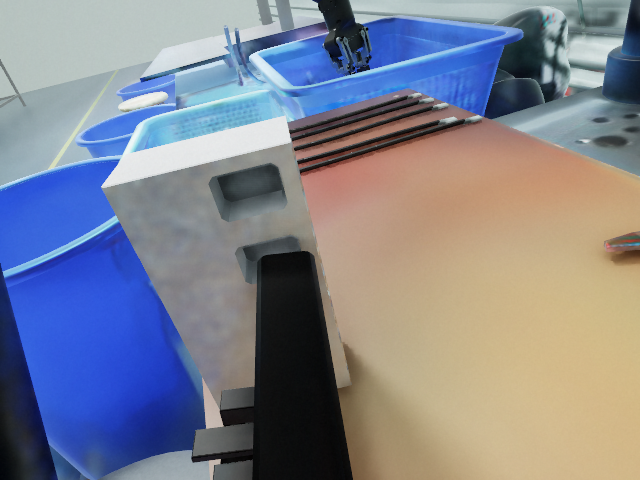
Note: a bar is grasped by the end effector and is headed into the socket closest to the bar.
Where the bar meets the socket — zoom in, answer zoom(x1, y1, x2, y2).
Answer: zoom(130, 180, 410, 460)
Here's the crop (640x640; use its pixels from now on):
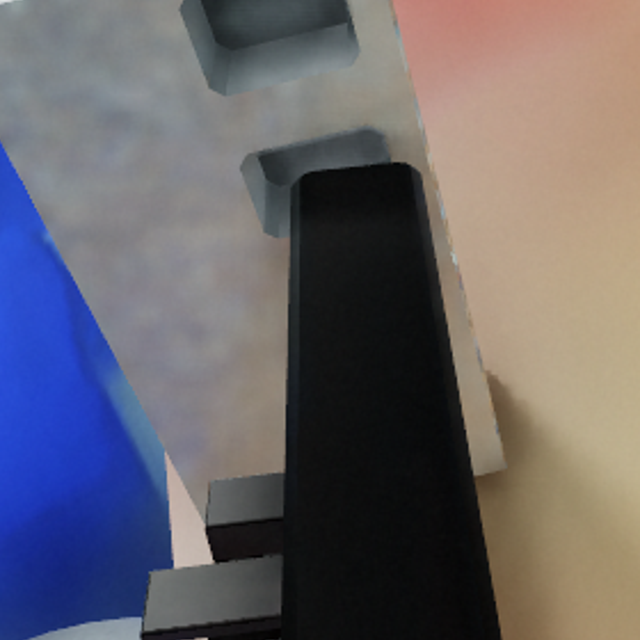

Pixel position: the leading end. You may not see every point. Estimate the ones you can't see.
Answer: (358, 196)

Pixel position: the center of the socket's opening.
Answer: (322, 183)

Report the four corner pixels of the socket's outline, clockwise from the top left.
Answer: (235, 156), (380, 121), (404, 208), (267, 241)

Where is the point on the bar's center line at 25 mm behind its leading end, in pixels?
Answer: (369, 335)

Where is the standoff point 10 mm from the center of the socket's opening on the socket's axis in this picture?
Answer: (324, 228)

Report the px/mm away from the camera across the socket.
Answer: 6.2

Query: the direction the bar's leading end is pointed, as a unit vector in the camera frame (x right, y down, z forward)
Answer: [-0.11, -0.54, 0.84]

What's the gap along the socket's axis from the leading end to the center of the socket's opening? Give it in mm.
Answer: 6.7 mm

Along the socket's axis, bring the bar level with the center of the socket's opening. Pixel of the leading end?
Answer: (355, 167)

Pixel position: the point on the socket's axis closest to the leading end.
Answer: (323, 212)

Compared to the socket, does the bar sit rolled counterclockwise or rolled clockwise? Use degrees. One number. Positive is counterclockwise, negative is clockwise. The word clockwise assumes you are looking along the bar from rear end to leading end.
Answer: -9

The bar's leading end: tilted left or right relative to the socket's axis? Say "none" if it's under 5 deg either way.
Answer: none

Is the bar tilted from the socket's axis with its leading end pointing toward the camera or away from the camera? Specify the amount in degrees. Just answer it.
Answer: 1 deg toward

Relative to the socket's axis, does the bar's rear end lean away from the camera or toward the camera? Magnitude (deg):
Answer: 1 deg away

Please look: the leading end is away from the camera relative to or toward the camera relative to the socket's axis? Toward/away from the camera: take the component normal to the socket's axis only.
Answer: Toward
